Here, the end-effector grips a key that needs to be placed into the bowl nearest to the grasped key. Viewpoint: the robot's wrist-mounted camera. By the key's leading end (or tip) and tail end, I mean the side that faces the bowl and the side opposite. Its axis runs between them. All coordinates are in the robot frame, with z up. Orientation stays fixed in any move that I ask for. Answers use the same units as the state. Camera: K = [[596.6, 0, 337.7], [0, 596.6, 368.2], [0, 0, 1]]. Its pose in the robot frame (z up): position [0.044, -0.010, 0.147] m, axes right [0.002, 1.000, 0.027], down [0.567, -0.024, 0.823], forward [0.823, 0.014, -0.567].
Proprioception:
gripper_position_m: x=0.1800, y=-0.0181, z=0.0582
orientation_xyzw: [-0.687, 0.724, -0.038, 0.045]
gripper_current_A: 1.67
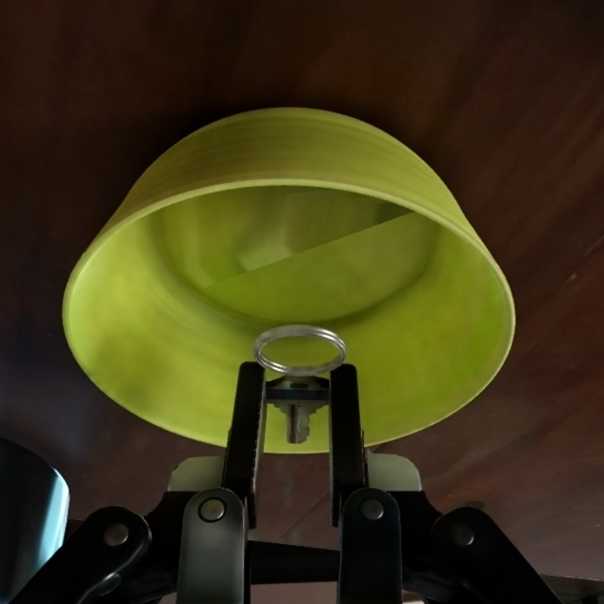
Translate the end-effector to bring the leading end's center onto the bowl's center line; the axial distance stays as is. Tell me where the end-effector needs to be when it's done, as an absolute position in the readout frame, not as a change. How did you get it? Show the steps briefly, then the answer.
Now at x=0.1800, y=-0.0181, z=0.0582
Move by x=0.0064, y=-0.0023, z=0.0000
x: 0.1800 + 0.0064 = 0.1864
y: -0.0181 - 0.0023 = -0.0204
z: 0.0582 + 0.0000 = 0.0582
So: x=0.1864, y=-0.0204, z=0.0582
